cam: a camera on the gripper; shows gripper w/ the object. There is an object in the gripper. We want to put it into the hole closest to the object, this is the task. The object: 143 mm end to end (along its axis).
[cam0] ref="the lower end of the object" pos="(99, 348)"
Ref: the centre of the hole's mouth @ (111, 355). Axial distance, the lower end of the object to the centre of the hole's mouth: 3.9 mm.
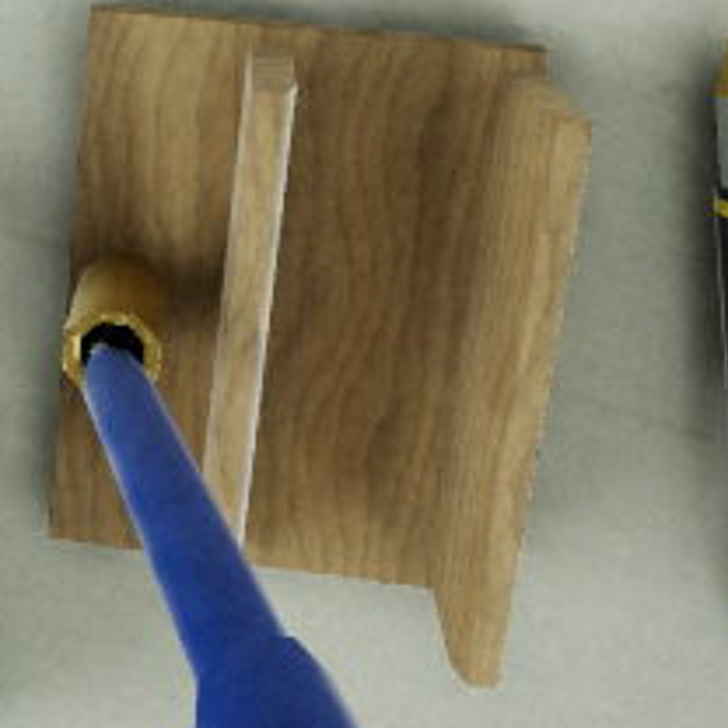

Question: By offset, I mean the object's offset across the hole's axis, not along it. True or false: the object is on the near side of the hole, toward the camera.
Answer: True
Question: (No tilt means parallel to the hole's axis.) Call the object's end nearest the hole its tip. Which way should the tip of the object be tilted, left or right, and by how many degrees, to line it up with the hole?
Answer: Right, 13.8 degrees
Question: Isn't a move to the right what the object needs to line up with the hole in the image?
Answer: Yes
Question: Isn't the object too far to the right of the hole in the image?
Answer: No
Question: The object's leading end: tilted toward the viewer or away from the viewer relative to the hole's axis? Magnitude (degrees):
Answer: 8.2 degrees away
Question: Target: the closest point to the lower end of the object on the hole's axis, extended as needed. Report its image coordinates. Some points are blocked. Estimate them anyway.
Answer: (109, 365)
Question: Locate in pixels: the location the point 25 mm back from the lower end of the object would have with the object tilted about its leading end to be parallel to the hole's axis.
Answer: (83, 421)
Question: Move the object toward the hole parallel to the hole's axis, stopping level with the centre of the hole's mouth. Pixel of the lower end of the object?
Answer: (101, 338)
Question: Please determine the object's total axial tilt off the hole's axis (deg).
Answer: 16.0
